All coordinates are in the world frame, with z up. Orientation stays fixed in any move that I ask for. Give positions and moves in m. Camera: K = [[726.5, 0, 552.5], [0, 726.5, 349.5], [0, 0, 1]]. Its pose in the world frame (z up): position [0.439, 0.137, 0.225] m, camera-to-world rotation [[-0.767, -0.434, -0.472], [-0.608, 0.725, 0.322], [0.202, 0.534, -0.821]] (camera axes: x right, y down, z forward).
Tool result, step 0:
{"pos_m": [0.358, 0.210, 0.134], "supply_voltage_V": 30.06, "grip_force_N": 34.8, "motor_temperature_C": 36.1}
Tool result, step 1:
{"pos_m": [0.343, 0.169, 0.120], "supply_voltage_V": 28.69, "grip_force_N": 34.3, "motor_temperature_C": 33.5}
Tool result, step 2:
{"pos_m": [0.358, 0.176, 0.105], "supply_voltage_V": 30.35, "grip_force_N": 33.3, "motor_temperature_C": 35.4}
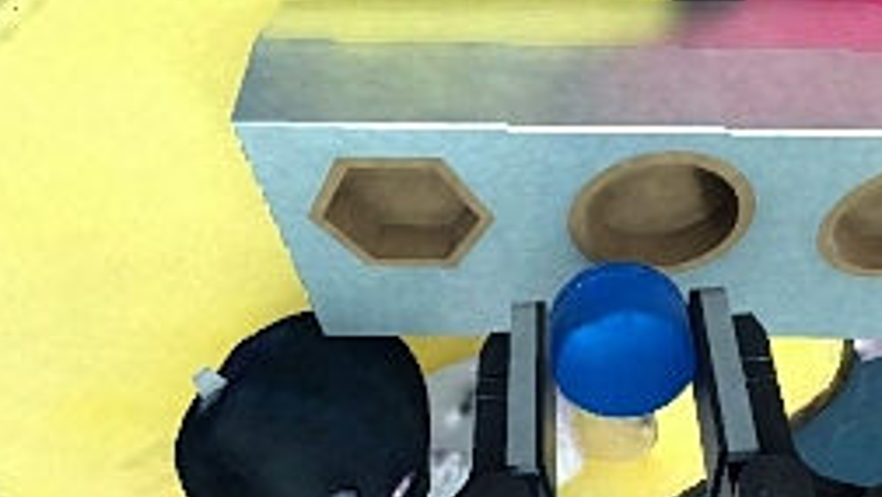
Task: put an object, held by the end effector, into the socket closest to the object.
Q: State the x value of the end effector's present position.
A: 0.358 m
